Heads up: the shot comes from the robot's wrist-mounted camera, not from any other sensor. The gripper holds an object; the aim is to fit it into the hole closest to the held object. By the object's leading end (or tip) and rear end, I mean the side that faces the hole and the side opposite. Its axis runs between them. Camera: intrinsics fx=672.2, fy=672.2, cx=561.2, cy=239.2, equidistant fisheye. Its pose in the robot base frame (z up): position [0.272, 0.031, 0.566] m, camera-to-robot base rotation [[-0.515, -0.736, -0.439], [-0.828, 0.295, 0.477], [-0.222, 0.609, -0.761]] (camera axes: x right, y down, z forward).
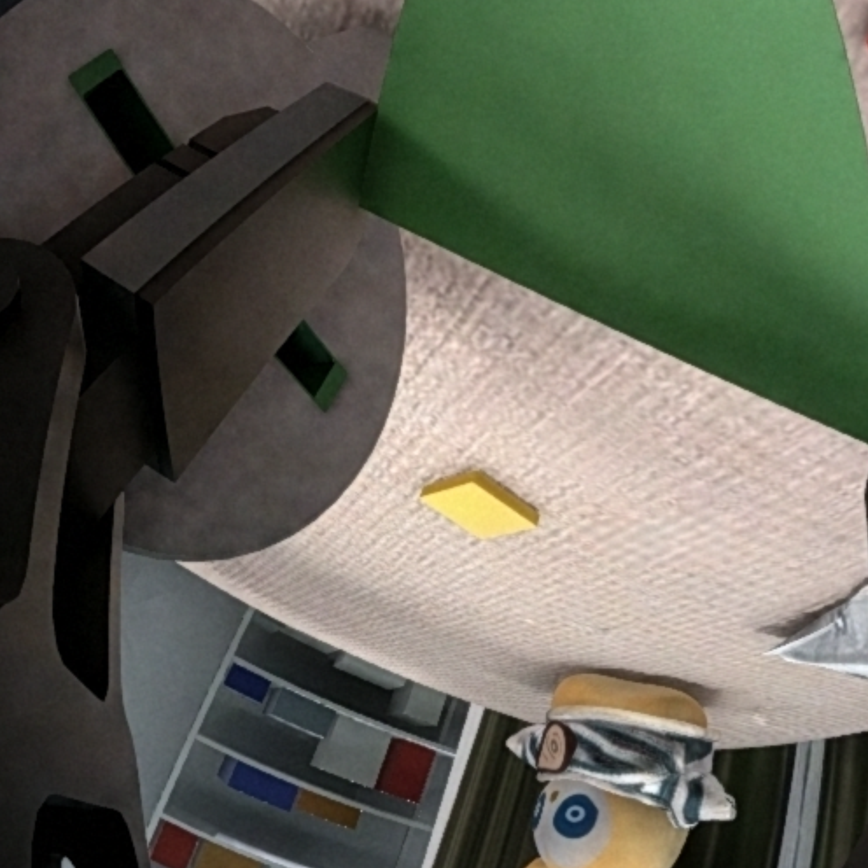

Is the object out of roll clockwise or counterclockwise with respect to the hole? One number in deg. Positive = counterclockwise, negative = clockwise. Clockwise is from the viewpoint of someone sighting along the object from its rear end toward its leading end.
-2
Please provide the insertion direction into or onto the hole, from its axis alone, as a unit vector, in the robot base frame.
[0.12, 0.99, 0.00]
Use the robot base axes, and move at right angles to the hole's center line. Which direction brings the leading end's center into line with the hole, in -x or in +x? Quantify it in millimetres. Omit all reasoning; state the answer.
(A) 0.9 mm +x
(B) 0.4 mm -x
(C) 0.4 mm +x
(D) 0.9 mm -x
D
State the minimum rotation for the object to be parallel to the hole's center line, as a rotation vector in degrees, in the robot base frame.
[1, 0, 1]
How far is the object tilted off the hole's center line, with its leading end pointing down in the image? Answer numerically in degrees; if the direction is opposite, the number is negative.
-1
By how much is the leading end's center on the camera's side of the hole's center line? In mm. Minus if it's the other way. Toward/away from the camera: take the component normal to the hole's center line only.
2.9
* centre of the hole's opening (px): (214, 243)
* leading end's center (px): (367, 190)
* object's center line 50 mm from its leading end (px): (833, 63)
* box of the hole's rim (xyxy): [82, 68, 335, 398]
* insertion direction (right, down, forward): [-0.88, 0.21, 0.42]
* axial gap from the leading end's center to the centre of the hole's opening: 34.3 mm
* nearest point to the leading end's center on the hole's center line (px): (382, 183)
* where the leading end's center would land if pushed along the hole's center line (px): (201, 250)
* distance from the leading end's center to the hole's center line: 2.9 mm
